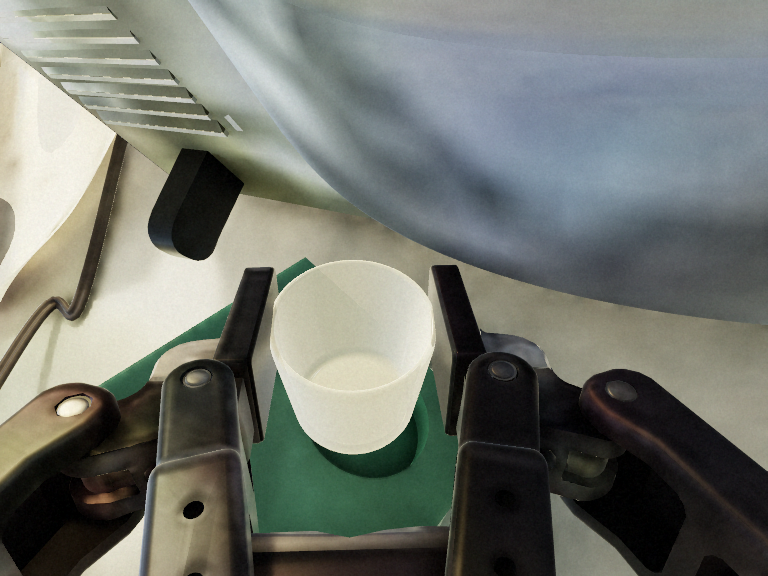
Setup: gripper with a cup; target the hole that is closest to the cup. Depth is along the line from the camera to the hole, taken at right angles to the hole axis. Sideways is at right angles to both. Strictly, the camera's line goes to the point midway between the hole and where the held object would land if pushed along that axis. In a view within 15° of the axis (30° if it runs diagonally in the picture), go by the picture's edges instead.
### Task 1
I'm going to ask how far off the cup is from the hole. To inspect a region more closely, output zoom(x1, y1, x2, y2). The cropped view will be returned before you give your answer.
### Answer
zoom(180, 210, 520, 550)
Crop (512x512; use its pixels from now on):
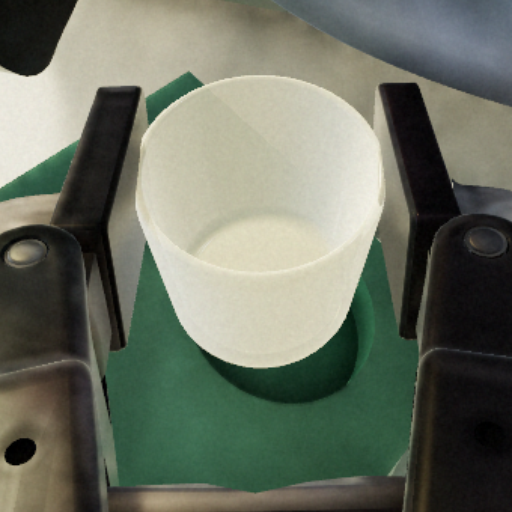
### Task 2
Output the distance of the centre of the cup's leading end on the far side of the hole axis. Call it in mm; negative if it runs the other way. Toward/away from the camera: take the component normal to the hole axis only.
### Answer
-2.8
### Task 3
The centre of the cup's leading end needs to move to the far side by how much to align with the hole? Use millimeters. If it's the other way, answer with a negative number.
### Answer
2.8
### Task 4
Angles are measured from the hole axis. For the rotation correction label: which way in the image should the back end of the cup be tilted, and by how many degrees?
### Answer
Right, 14°
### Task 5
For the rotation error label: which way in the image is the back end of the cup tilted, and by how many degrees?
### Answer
Left, 14°
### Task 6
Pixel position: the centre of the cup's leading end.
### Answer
[262, 287]
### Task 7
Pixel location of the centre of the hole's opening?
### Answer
[283, 306]
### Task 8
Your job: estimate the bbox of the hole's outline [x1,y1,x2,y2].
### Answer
[186, 222, 374, 403]
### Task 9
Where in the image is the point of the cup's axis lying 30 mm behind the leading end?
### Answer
[261, 197]
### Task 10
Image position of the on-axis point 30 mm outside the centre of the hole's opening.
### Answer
[329, 229]
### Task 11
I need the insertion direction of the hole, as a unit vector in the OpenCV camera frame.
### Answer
[-0.28, 0.61, 0.74]
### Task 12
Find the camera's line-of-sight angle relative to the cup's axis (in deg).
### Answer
28°
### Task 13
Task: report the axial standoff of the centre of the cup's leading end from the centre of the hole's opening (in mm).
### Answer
7.2 mm
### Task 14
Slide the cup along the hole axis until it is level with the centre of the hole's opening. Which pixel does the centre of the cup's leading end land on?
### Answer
[253, 304]
